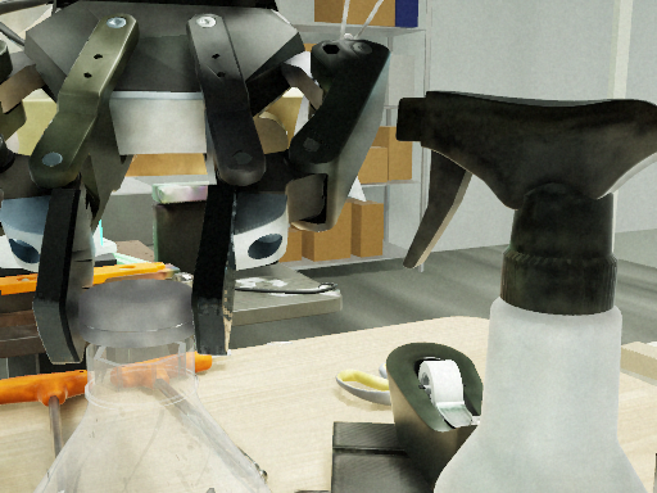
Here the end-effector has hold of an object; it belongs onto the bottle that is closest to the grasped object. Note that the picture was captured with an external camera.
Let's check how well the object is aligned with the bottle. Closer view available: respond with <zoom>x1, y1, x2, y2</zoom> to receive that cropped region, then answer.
<zoom>20, 220, 230, 430</zoom>
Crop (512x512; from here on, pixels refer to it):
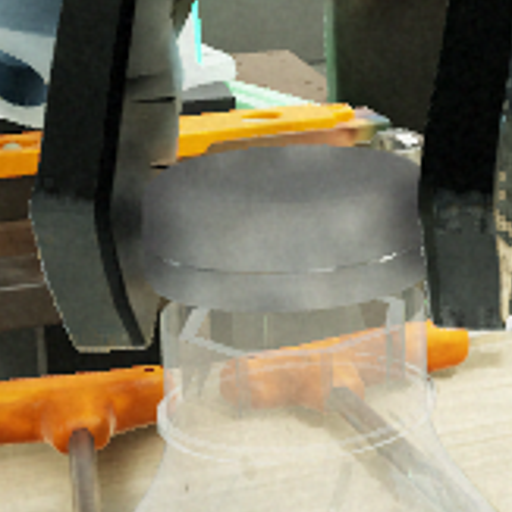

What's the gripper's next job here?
It's lined up and straight, so slide it straight on.
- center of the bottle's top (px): (295, 318)
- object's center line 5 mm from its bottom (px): (291, 218)
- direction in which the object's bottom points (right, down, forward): [-0.01, 0.98, 0.18]
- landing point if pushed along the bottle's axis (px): (294, 313)
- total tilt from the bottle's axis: 1 degree
